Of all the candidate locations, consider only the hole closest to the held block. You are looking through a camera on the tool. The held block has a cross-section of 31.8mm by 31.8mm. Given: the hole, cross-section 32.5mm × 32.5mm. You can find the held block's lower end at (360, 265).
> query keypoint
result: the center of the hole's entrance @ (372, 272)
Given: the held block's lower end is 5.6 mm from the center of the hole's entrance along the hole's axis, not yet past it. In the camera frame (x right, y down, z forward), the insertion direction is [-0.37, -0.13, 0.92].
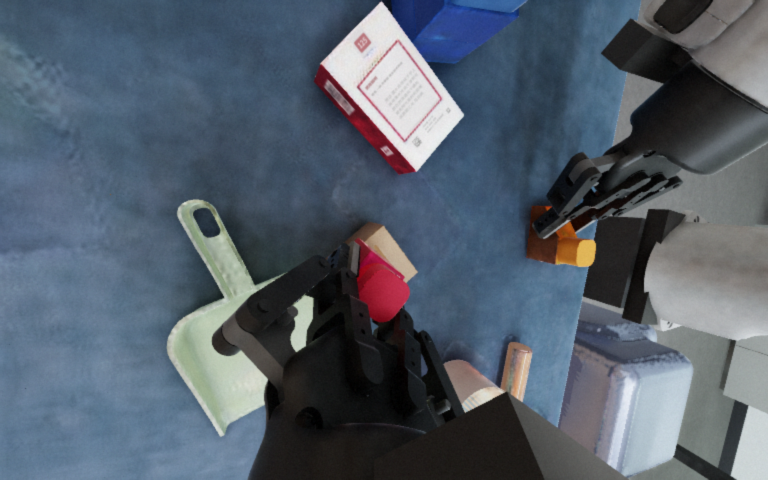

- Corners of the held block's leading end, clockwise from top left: (357, 237), (387, 260), (362, 292), (331, 270)
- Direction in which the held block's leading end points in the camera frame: [-0.30, -0.23, 0.93]
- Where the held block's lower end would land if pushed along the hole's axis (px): (358, 263)
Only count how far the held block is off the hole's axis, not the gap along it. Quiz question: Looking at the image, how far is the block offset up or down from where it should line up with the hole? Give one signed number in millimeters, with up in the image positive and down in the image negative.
+8.2 mm
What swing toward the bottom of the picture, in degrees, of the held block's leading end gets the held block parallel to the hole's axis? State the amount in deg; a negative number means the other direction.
+5
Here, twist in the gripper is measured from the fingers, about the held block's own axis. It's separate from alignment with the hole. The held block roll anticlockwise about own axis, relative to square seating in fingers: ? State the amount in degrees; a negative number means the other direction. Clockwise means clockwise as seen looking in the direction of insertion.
+1
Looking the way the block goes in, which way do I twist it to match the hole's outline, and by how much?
Clockwise, 13°
